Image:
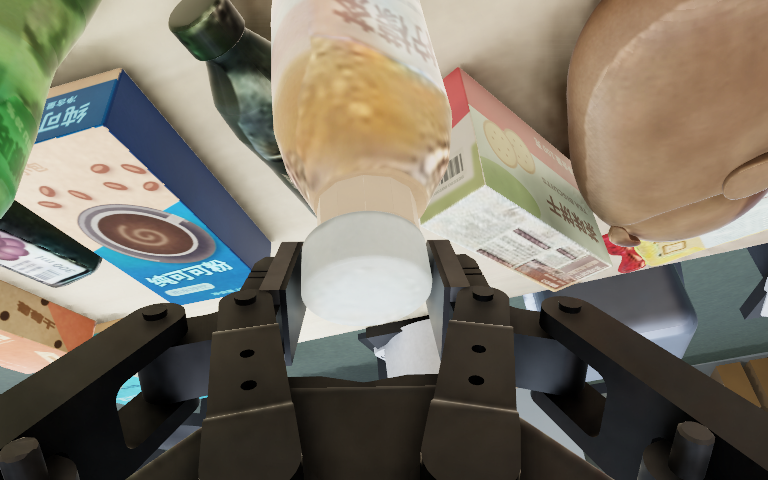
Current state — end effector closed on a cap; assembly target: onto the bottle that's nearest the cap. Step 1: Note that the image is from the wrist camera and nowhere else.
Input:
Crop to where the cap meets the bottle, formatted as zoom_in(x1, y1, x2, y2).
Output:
zoom_in(250, 160, 470, 380)
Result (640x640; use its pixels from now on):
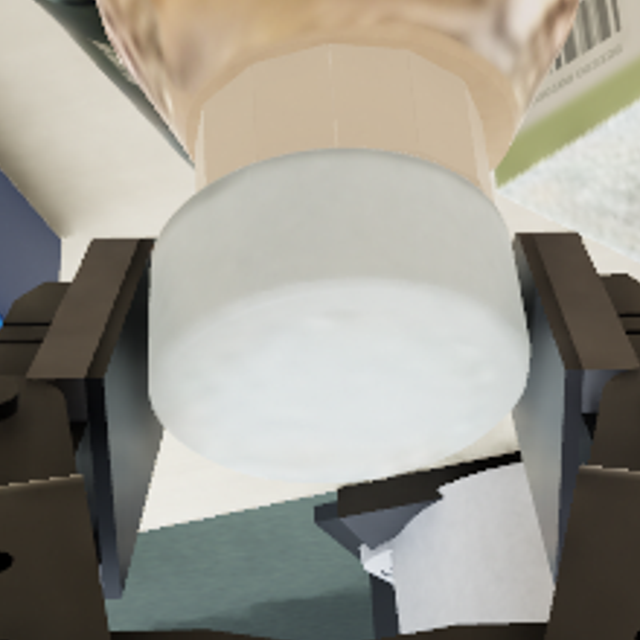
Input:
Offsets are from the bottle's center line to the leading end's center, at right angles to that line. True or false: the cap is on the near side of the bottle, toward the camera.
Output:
True
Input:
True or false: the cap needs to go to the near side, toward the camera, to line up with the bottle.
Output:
False
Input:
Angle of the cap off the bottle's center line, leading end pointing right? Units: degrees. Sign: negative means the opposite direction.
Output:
-0.7
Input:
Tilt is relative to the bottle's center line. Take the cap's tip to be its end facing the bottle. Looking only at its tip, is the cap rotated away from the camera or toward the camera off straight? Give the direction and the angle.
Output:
Away from the camera, 5.4°
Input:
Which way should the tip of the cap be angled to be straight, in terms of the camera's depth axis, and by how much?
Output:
Toward the camera, 5.4°
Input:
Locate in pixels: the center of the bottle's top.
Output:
(347, 234)
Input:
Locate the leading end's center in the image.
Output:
(331, 263)
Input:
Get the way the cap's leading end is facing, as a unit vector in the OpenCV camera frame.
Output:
[-0.09, -0.79, 0.61]
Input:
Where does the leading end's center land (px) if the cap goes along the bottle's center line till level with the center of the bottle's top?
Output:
(328, 225)
